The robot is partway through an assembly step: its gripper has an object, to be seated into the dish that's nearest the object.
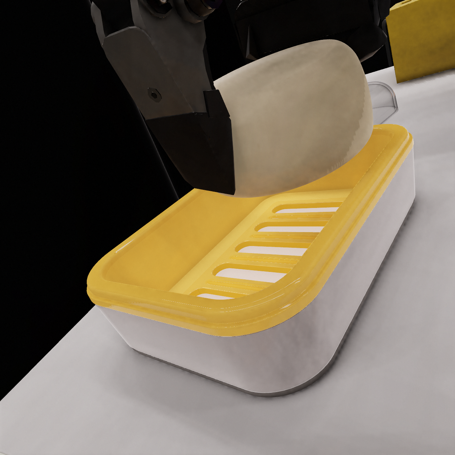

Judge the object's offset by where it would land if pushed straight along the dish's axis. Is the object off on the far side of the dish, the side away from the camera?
Yes
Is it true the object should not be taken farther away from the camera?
Yes
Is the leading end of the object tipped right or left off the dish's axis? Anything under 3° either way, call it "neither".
neither
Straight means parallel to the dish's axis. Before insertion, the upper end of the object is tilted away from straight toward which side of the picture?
Left
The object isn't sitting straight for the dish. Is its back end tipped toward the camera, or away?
Toward
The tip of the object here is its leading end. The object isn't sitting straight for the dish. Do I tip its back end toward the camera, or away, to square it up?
Away
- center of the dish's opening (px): (254, 193)
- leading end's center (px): (286, 155)
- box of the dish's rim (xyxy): [82, 122, 403, 306]
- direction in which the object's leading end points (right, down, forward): [0.37, 0.80, 0.48]
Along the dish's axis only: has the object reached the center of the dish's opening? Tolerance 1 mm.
no
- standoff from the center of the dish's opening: 9.0 mm
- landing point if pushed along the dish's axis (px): (293, 175)
